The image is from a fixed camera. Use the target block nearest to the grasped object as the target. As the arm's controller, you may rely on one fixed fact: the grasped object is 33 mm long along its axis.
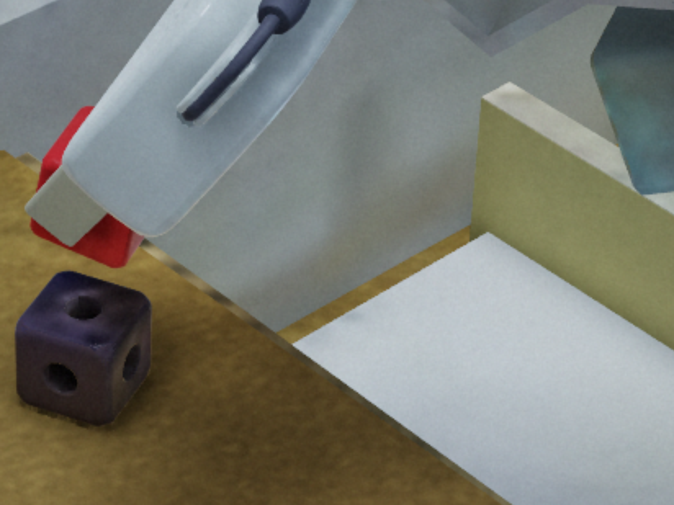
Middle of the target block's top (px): (83, 307)
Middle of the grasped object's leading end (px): (94, 224)
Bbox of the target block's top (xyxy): [13, 264, 152, 351]
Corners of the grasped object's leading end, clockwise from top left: (69, 176), (160, 215), (120, 274), (26, 235)
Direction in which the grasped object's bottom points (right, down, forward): [-0.22, 0.70, 0.68]
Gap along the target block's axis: 24.9 mm

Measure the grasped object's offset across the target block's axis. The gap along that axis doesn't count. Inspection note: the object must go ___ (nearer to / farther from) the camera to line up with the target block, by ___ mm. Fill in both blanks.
Nearer to, 10.9 mm

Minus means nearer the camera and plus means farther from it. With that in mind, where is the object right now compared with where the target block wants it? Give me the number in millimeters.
+10.9 mm

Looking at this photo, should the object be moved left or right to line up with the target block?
It should be moved left.

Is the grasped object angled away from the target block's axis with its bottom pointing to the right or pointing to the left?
Left

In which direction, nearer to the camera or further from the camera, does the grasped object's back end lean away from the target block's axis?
Nearer

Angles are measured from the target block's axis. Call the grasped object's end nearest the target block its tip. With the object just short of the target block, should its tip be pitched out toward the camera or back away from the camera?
Out toward the camera

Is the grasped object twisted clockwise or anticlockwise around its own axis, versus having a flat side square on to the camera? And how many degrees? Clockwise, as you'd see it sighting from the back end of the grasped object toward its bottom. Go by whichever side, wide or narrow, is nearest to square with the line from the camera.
Clockwise, 16.0°
